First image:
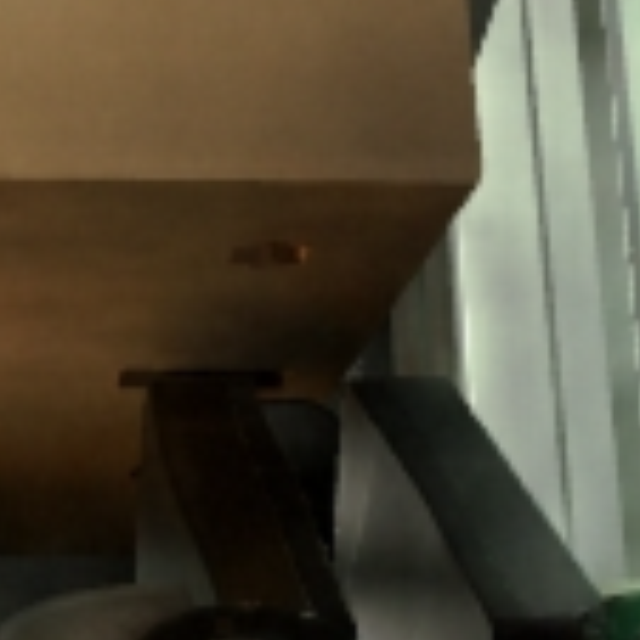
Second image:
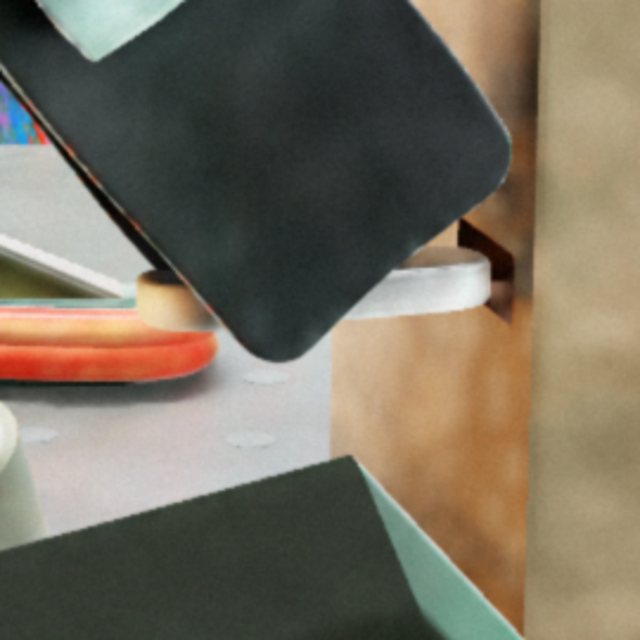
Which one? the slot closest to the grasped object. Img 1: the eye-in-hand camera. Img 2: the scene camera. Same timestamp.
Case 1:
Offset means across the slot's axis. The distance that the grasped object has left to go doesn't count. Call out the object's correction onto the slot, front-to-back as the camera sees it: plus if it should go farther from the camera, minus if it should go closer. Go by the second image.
+5.2 mm

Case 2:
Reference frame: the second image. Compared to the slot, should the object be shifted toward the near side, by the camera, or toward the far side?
Toward the far side, 5.2 mm.

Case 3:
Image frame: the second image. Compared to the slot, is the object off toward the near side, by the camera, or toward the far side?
Toward the near side, 5.2 mm.

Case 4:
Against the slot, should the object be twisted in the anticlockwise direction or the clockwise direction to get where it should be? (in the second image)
clockwise

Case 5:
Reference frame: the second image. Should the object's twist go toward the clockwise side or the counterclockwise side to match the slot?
clockwise

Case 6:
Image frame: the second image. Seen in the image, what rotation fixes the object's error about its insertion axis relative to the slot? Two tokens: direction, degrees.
clockwise 7
